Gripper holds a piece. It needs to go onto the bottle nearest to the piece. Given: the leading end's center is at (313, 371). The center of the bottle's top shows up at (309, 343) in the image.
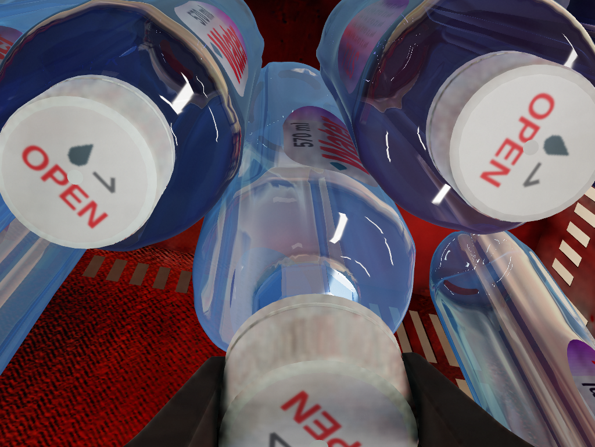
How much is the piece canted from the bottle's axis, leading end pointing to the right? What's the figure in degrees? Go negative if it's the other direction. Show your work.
Leading end at (313, 371)
10 mm back along its center line: (315, 406)
If it were straight, that would be at (316, 407)
The difference has a component of 0.7 px to the left
At about 6.02 px/mm, that's 0.7 / 6.02 = 0.1 mm
Its tail end leans asin(0.1 / 10) = 1° that way, so its leading end points to the right
Final answer: +1
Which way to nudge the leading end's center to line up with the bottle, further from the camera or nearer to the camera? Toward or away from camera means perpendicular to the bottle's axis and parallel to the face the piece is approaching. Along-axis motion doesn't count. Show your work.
Leading end at (313, 371), bottle at (309, 343)
Gap along the axis ≈ 23.7 mm
Pushed straight on, it lands at (307, 305)
Its miss has a component of 38.1 px nearer to the camera
Scale that way ≈ 3.96 px/mm
Offset = 38.1 / 3.96 = 9.6 mm
Final answer: Further
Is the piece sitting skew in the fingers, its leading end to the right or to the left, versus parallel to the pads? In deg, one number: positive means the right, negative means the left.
-1
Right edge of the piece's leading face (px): (402, 364)
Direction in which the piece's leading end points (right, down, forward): [-0.02, -0.38, 0.92]
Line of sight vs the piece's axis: 35 degrees
